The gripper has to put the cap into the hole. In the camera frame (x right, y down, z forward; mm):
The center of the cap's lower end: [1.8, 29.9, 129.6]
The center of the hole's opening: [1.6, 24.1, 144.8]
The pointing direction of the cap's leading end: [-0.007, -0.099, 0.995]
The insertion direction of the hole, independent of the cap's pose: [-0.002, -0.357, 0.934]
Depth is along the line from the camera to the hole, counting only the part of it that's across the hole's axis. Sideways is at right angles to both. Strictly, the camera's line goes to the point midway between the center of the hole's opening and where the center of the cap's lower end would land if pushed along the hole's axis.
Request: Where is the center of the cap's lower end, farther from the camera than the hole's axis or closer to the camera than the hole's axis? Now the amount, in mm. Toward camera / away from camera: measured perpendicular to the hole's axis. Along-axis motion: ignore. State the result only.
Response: 0 mm
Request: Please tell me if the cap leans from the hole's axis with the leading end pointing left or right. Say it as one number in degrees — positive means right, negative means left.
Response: -1
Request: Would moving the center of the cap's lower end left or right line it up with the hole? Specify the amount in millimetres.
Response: 0 mm
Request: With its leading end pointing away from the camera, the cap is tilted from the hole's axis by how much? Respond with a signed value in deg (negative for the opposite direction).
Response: 15
